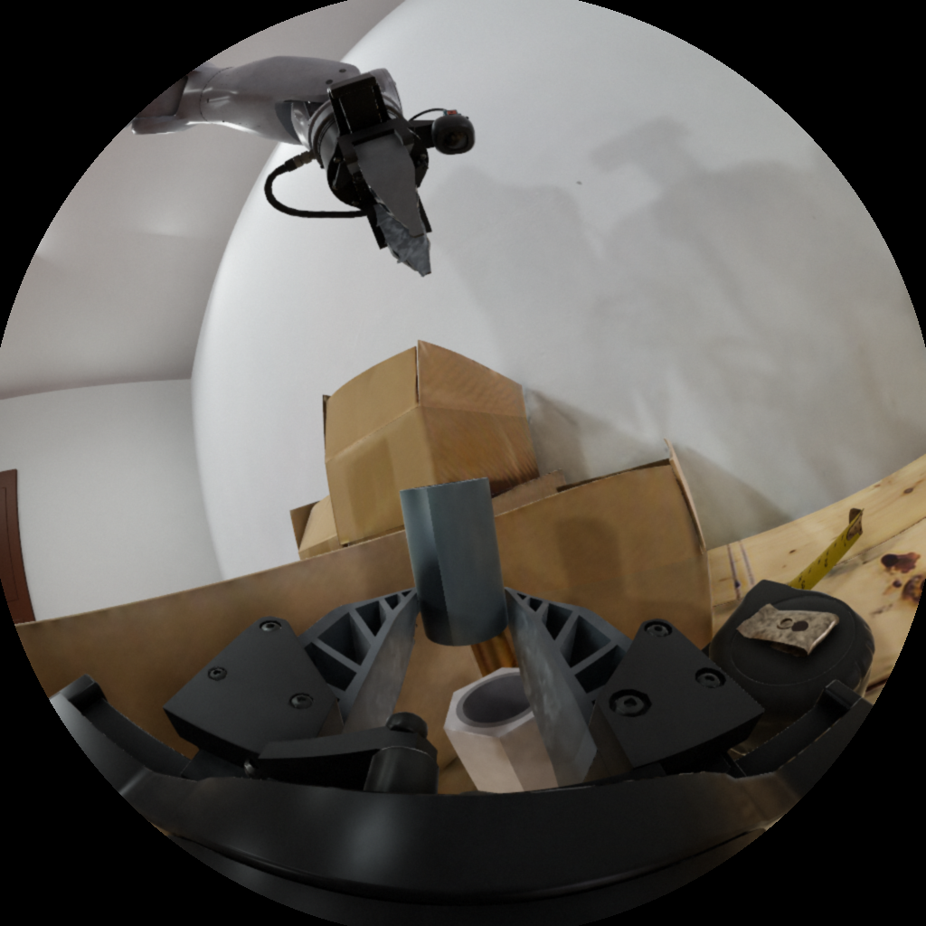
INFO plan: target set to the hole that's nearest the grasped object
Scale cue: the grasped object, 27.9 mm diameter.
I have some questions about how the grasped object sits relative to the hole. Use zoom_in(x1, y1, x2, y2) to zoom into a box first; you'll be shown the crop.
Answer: zoom_in(350, 480, 700, 830)
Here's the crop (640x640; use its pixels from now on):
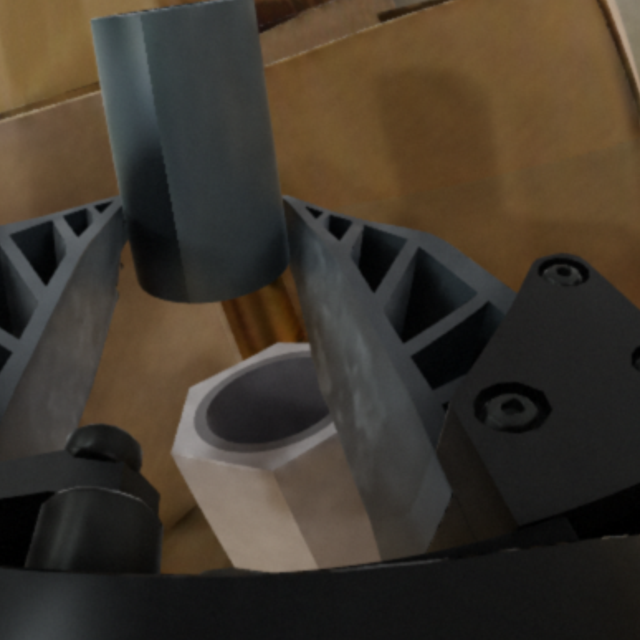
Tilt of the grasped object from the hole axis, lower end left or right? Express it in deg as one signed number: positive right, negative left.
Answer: -10
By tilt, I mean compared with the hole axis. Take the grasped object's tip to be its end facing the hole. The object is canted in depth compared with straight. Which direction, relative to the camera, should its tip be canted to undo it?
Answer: Toward the camera
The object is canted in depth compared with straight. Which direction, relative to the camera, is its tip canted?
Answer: Away from the camera
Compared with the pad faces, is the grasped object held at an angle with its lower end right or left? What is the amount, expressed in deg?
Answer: right, 9 degrees
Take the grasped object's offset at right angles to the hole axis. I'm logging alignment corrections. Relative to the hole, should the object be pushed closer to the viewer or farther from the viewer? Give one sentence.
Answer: It should be pushed farther from the viewer.
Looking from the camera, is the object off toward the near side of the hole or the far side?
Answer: Near side
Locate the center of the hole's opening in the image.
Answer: (275, 397)
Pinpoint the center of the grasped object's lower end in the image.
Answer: (213, 266)
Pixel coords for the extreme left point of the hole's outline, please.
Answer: (206, 421)
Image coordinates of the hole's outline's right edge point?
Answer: (343, 370)
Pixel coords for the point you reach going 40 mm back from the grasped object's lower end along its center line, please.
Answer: (178, 54)
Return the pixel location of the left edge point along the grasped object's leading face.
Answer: (137, 279)
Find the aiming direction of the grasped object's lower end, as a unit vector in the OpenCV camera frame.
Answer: [0.15, 0.99, -0.04]
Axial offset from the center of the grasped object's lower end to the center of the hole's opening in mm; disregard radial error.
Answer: 35.0 mm
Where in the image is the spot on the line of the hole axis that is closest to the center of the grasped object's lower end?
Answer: (219, 257)
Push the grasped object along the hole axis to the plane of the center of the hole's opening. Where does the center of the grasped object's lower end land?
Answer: (271, 410)
